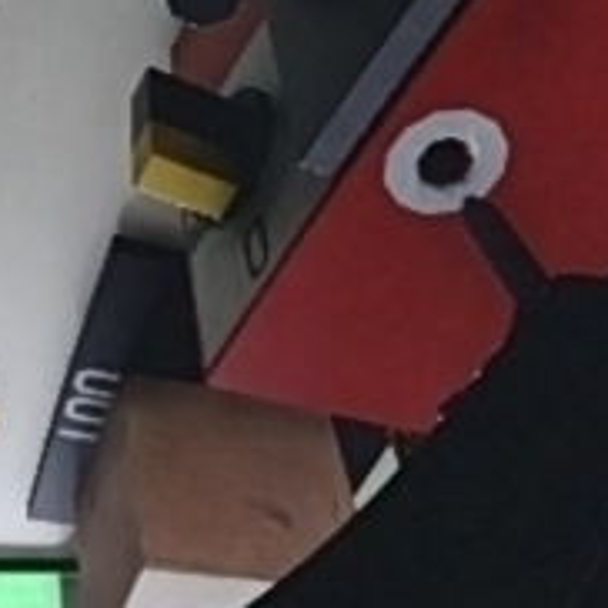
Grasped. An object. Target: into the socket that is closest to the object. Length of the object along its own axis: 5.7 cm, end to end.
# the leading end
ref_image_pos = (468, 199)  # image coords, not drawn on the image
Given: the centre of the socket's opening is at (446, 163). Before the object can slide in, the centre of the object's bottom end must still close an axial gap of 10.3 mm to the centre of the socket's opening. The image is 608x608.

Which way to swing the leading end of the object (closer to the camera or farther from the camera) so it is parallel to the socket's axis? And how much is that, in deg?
closer, 2°

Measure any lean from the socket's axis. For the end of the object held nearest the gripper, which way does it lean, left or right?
right

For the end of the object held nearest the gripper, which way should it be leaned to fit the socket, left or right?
left
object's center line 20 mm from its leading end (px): (525, 281)
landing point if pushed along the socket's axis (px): (449, 159)
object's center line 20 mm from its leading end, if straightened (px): (512, 291)
